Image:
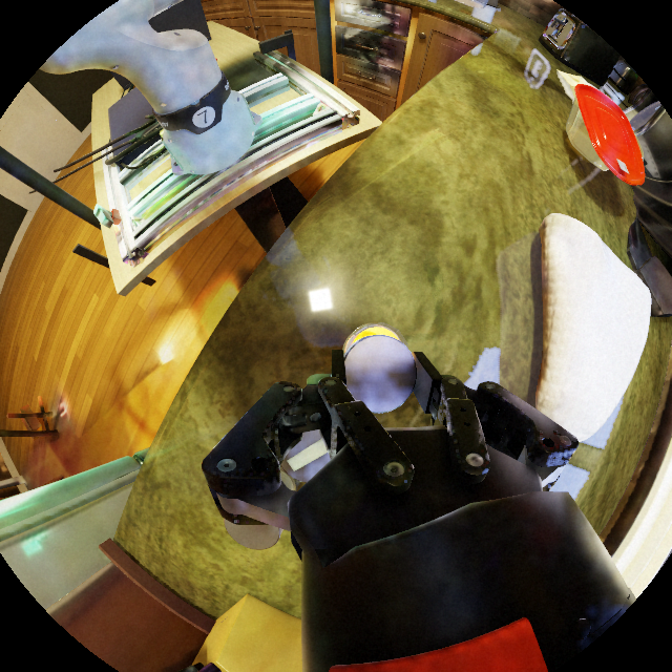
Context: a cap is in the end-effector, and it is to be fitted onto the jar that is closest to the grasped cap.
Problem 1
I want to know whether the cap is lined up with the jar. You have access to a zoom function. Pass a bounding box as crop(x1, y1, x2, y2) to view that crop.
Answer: crop(320, 290, 490, 460)
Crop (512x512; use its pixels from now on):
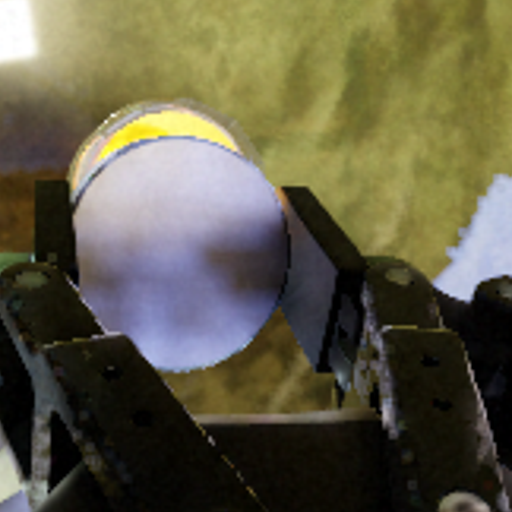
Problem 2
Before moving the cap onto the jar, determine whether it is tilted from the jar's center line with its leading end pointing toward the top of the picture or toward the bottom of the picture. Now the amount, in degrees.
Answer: Up, 1°
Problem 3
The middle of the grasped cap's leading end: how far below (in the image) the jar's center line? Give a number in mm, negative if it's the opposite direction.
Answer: 11
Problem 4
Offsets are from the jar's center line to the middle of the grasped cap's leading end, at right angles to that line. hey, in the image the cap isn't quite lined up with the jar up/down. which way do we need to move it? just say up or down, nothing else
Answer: up
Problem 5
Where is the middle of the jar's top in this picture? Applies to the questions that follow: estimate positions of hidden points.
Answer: x=176, y=193
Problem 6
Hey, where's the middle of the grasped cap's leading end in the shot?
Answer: x=168, y=248
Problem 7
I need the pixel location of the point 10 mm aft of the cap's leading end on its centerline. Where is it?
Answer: x=175, y=250
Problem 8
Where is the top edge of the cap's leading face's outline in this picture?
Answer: x=167, y=136
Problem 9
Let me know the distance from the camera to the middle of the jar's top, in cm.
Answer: 17.2 cm
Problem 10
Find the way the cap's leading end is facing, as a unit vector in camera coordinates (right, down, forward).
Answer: [0.02, 0.09, 1.00]
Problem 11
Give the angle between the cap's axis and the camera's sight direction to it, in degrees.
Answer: 8°
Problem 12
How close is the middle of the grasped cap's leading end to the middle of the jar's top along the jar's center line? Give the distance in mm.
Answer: Hard to tell when looking along the axis: roughly 0 to 7 mm. A side view would help.
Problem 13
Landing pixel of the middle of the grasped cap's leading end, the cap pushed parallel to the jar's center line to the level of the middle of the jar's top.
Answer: x=167, y=248
